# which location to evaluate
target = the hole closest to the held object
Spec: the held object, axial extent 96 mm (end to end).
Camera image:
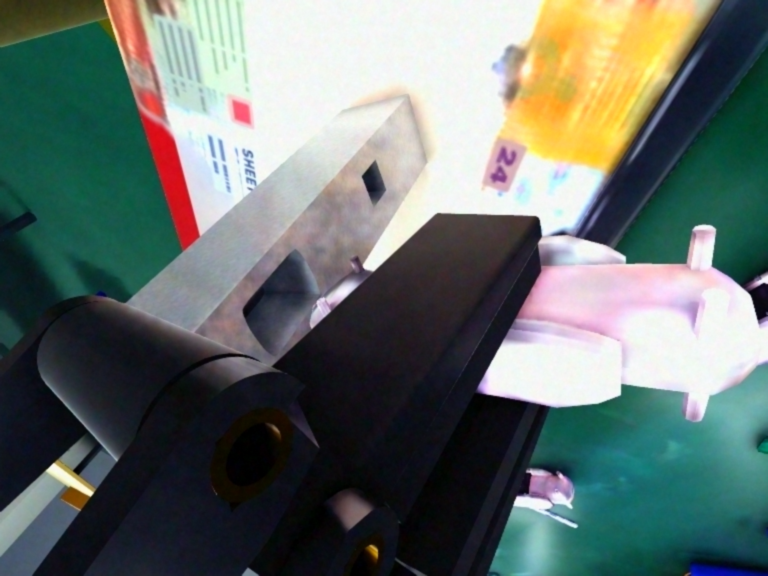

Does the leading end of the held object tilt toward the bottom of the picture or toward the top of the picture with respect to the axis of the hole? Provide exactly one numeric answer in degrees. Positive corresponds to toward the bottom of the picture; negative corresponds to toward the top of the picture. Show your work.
Leading end at (322, 303)
50 mm back along its center line: (490, 313)
If it were straight, that would be at (492, 309)
The difference has a component of 4.5 px toward the bottom of the picture
At about 4.29 px/mm, that's 4.5 / 4.29 = 1.0 mm
Its rear end leans asin(1.0 / 50) = 1° that way, so its leading end points toward the top of the picture
=> -1

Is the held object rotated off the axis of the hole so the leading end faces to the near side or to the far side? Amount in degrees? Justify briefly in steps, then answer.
Leading end at (322, 303)
50 mm back along its center line: (490, 313)
If it were straight, that would be at (492, 309)
The difference has a component of 2.0 px to the near side
At about 1.08 px/mm, that's 2.0 / 1.08 = 1.9 mm
Its rear end leans asin(1.9 / 50) = 2° that way, so its leading end points to the far side
=> 2 deg to the far side

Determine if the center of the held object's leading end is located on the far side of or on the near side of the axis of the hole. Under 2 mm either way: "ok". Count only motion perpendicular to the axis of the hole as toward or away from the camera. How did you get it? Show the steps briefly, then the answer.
Leading end at (322, 303), hole at (285, 301)
Gap along the axis ≈ 15.6 mm
Pushed straight in, it lands at (282, 302)
Its miss has a component of 3.4 px to the near side
Scale that way ≈ 2.21 px/mm
Offset = 3.4 / 2.21 = 1.5 mm
=> ok
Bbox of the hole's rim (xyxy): [237, 243, 322, 362]
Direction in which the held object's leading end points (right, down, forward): [-0.86, -0.03, 0.52]
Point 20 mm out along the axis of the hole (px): (337, 302)
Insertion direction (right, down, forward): [-0.88, -0.01, 0.48]
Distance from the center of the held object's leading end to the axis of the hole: 1.6 mm
